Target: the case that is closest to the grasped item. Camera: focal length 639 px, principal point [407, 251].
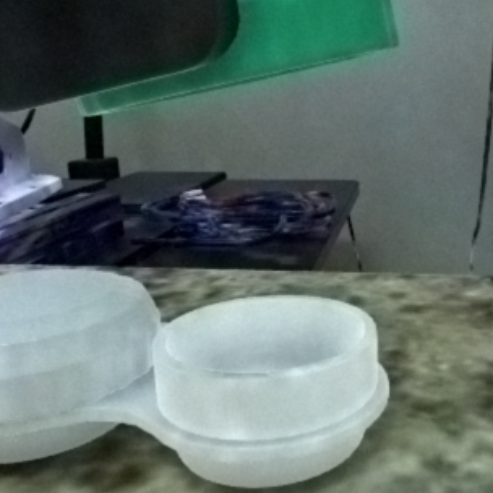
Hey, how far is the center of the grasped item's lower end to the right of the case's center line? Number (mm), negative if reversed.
-0.6
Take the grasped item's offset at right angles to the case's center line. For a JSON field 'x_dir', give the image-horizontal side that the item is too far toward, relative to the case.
left
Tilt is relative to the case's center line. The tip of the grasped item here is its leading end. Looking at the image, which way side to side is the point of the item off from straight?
Right
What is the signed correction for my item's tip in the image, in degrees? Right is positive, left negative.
-12.6°
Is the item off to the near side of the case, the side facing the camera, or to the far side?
near
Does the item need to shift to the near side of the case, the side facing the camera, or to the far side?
far
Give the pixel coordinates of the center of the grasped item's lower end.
[248, 81]
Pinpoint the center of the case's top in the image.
[268, 329]
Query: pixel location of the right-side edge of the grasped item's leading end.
[397, 48]
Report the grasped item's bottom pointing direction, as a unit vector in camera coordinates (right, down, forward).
[0.21, 0.94, 0.29]
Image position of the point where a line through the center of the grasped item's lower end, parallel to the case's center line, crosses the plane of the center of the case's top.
[263, 351]
